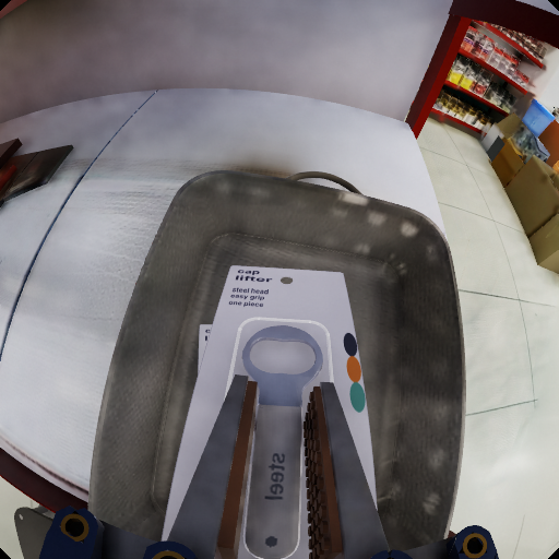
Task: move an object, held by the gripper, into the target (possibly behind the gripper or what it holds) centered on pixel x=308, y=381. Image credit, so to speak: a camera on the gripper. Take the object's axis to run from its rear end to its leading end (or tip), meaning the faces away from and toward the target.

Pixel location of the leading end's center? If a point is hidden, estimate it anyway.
(280, 389)
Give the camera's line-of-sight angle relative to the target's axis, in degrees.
13
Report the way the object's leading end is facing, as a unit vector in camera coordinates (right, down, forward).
[-0.04, 0.78, 0.63]
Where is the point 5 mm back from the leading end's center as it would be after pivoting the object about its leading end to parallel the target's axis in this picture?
(282, 389)
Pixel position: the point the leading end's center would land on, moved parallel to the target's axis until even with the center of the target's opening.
(272, 393)
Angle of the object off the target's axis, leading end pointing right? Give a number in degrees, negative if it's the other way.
3
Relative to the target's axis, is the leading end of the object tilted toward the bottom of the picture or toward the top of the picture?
Down
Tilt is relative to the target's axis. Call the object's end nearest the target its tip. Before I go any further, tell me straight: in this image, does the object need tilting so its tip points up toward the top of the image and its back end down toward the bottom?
Yes
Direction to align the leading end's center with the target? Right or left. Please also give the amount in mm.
20.4 mm right
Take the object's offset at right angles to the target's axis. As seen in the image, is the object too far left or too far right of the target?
Too far left
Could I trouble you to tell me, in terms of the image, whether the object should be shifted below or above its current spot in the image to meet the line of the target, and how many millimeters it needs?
Above, 6.5 mm
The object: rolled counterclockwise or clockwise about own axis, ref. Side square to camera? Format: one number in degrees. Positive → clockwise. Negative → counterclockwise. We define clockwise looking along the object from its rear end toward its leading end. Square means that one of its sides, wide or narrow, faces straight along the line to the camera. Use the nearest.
-2
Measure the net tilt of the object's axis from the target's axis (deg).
25
